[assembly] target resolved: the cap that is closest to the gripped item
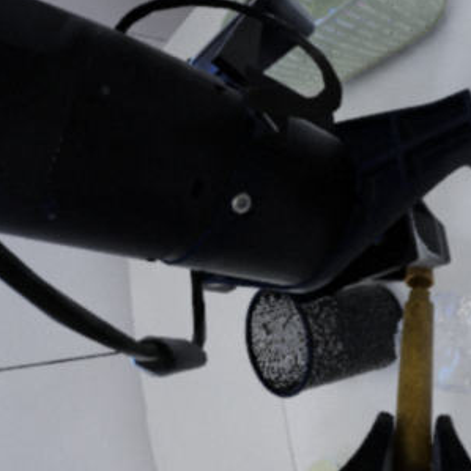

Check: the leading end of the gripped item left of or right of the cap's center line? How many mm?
0.5 mm right

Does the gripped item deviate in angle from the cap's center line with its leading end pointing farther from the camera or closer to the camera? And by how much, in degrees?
10° farther
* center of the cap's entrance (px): (419, 282)
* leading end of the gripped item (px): (420, 286)
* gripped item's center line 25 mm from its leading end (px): (418, 328)
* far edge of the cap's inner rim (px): (419, 289)
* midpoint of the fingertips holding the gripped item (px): (413, 436)
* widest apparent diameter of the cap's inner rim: 24 px
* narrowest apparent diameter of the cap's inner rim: 13 px
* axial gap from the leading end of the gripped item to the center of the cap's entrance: 2.5 mm
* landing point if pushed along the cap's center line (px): (420, 282)
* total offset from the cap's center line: 0.6 mm
